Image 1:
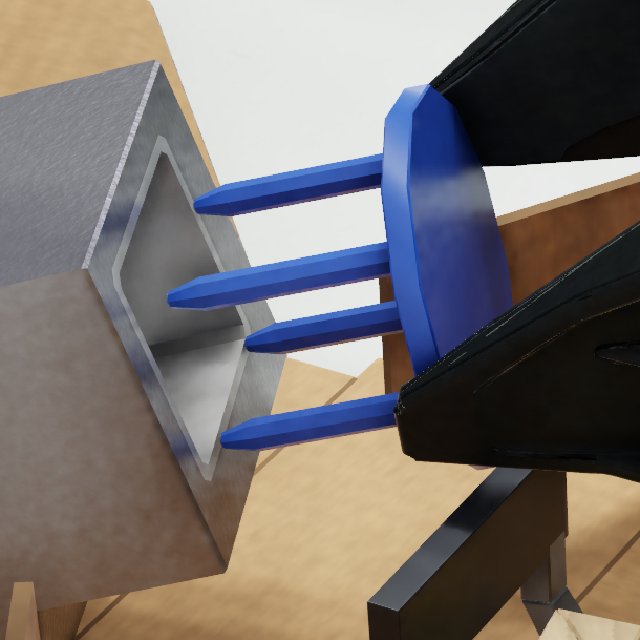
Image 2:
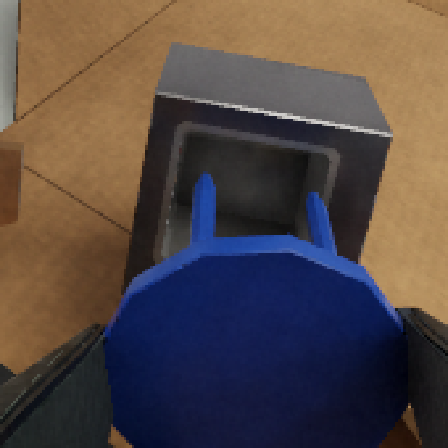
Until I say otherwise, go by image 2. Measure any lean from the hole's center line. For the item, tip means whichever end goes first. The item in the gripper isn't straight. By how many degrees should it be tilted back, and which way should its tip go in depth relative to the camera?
4°, tip away from the camera
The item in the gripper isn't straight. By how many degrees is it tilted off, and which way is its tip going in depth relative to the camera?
4°, tip toward the camera
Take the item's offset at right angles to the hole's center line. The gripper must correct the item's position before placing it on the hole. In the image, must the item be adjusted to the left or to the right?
To the left
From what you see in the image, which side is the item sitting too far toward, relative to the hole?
The right
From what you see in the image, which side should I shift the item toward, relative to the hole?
The left
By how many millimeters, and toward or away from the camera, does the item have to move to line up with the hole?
4.8 mm toward the camera.
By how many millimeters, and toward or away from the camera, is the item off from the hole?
4.8 mm away from the camera.
